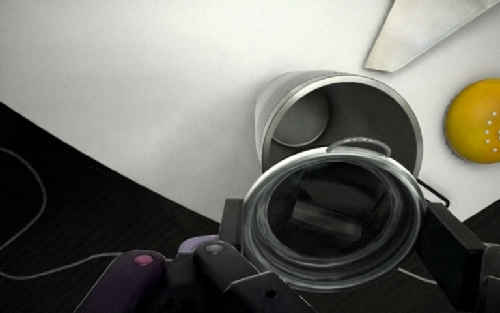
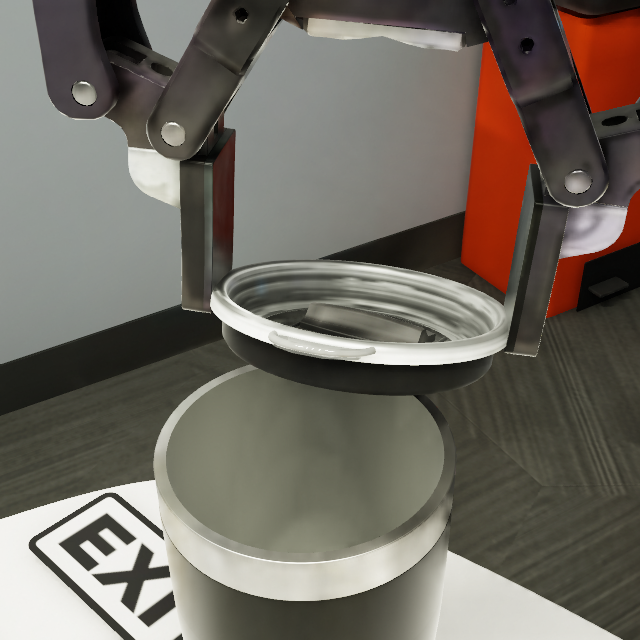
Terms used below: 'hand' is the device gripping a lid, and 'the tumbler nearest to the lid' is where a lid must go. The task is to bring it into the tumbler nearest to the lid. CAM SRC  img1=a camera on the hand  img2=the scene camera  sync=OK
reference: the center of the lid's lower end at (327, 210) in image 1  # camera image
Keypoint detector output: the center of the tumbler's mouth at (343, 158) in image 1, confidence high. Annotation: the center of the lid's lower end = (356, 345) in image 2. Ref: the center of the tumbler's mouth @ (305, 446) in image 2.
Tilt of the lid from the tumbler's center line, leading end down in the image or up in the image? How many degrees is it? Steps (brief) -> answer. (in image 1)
Leading end at (327, 210)
10 mm back along its center line: (331, 227)
If it were straight, that would be at (333, 220)
The difference has a component of 7.7 px down in the image
At about 2.45 px/mm, that's 7.7 / 2.45 = 3.1 mm
Its back end leans asin(3.1 / 10) = 18° that way, so its leading end points up in the image
Final answer: Up, 18°
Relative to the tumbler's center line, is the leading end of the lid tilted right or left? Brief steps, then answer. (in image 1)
Leading end at (327, 210)
10 mm back along its center line: (331, 227)
If it were straight, that would be at (333, 220)
The difference has a component of 1.7 px left
At about 2.6 px/mm, that's 1.7 / 2.6 = 0.7 mm
Its back end leans asin(0.7 / 10) = 4° that way, so its leading end points right
Final answer: Right
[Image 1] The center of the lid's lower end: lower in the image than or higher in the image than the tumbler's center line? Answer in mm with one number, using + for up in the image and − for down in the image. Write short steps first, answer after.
Leading end at (327, 210), tumbler at (343, 158)
Gap along the axis ≈ 17.9 mm
Pushed straight in, it lands at (318, 195)
Its miss has a component of 37.4 px down in the image
Scale that way ≈ 2.18 px/mm
Offset = 37.4 / 2.18 = 17.2 mm
Final answer: -17.2
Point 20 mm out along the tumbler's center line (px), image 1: (356, 170)
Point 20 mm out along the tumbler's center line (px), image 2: (303, 379)
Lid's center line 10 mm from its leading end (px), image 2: (361, 305)
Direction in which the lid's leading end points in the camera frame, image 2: [-0.10, 0.95, 0.29]
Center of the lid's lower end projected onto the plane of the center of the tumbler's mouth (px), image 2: (355, 403)
